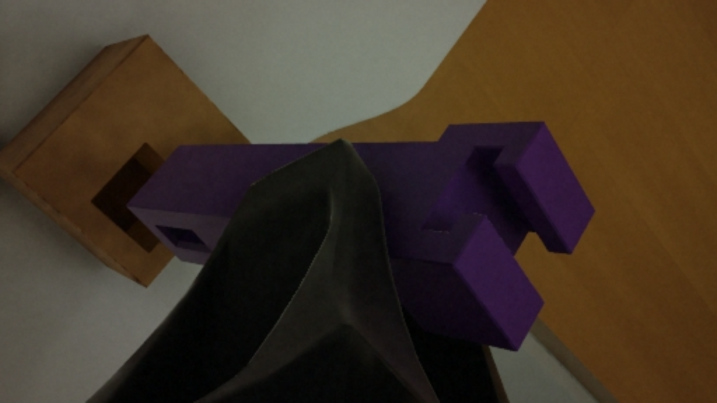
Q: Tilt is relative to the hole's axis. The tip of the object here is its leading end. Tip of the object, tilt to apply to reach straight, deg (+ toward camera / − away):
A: -8°

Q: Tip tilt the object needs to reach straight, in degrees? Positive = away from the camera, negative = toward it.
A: +8°

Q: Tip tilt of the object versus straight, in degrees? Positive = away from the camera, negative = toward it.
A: -8°

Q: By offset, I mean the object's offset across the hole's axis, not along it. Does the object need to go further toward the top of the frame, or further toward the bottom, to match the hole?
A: Further toward the bottom

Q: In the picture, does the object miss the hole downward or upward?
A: It misses upward in the picture.

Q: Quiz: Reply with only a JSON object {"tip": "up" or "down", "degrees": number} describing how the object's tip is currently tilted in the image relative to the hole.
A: {"tip": "down", "degrees": 4}

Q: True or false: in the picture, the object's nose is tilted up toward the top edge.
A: False
